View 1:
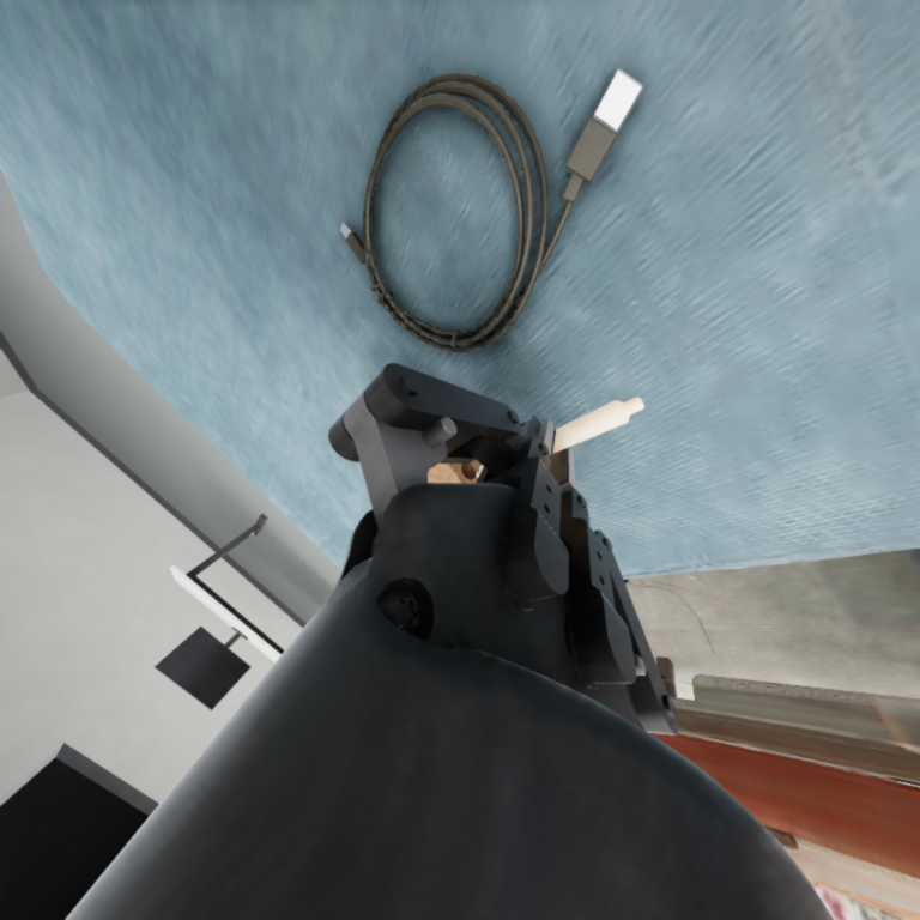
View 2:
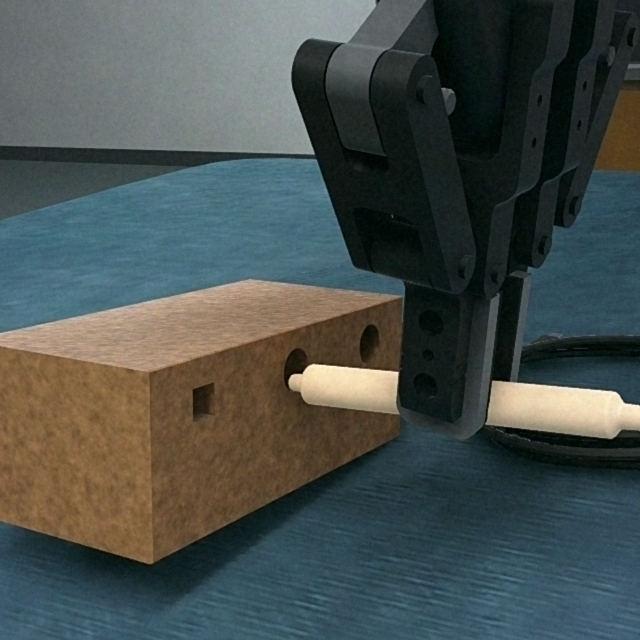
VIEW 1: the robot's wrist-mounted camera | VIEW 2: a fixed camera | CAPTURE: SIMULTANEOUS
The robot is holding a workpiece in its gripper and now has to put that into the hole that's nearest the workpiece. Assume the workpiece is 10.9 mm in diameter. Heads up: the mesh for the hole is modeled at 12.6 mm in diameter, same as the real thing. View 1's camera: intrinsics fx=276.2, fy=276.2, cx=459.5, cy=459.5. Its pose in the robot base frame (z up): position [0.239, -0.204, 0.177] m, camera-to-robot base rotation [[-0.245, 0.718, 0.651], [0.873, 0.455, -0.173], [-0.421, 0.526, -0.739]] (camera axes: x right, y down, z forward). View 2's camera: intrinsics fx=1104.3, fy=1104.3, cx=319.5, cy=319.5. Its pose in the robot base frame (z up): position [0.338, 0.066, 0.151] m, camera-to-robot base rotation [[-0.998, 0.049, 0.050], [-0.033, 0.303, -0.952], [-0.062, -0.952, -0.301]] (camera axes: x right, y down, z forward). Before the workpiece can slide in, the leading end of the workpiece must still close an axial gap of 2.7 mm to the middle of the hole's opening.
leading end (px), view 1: [478, 476]
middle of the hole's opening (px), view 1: [468, 471]
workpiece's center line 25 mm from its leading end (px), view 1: [506, 463]
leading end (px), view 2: [291, 382]
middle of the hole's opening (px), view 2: [296, 370]
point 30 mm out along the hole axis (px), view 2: [389, 384]
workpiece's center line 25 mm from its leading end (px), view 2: [368, 390]
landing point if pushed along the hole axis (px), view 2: [283, 380]
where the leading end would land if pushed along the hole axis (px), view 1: [475, 477]
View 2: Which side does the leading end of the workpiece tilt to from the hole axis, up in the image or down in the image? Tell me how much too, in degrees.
3° down
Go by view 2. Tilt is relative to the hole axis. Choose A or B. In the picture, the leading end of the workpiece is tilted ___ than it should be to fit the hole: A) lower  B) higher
A
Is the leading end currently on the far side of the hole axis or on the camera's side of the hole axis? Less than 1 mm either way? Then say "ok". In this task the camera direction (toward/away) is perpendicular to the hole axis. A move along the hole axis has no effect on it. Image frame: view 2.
camera's side
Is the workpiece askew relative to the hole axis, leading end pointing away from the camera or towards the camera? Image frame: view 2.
away
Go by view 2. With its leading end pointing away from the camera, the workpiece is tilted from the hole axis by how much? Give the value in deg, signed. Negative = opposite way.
3
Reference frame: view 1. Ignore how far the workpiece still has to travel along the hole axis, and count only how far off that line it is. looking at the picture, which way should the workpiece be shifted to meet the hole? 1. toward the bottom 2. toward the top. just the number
2
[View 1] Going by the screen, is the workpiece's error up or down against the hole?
The error is down on the screen.
